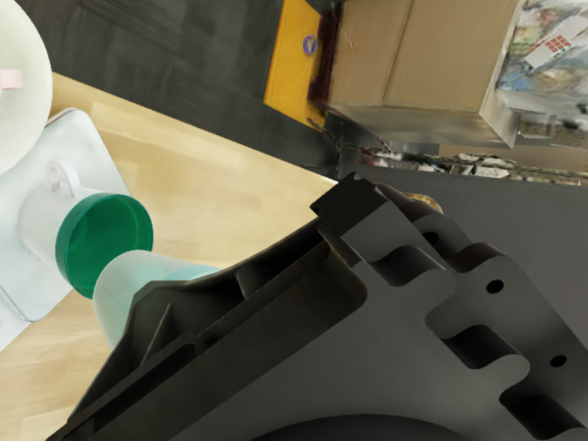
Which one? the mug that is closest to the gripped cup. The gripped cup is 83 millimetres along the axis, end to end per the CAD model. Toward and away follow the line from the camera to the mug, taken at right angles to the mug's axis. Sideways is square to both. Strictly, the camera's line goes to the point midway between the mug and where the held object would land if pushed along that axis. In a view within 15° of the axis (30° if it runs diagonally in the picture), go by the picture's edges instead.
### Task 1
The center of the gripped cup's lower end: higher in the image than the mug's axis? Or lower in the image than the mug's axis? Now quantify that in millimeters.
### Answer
19.5 mm lower

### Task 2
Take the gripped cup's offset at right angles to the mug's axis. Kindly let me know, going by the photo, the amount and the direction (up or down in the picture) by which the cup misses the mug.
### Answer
Down, 19.5 mm

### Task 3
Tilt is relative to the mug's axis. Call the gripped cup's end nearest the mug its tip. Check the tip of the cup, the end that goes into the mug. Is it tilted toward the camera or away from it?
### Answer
Away from it

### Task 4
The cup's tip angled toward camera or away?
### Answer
away

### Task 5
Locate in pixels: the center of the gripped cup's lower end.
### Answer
(133, 292)

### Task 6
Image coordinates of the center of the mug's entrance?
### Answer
(113, 247)

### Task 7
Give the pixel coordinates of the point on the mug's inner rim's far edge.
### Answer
(145, 266)

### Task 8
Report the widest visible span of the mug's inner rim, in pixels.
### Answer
105

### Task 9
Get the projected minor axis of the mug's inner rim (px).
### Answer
80

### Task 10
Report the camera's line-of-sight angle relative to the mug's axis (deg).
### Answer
39

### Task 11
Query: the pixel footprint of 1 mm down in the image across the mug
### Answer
1.5

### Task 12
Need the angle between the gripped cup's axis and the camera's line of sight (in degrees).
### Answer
32

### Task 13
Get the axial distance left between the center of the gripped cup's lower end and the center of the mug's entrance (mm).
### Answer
29.0

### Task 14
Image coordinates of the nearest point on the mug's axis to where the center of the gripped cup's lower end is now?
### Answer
(138, 259)

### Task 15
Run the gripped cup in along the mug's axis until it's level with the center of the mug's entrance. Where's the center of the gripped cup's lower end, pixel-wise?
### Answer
(108, 277)
